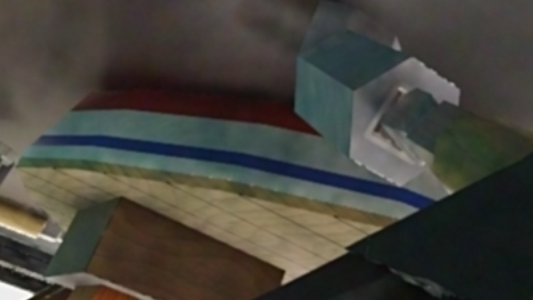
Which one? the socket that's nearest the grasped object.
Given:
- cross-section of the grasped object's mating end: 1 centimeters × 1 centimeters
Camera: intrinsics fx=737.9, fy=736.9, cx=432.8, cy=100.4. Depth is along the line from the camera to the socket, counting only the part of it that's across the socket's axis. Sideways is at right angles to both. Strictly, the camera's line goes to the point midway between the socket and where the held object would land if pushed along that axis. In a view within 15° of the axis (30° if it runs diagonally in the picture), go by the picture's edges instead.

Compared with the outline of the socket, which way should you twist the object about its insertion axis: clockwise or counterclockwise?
Twist it counterclockwise.
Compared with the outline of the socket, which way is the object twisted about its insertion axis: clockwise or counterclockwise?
It's twisted clockwise.
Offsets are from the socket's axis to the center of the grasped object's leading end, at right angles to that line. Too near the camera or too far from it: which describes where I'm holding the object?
Too near the camera.
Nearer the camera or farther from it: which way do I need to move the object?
Farther from it.
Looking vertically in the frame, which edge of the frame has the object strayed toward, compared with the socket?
The top edge
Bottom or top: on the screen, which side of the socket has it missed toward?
top
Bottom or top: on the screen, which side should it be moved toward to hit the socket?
bottom
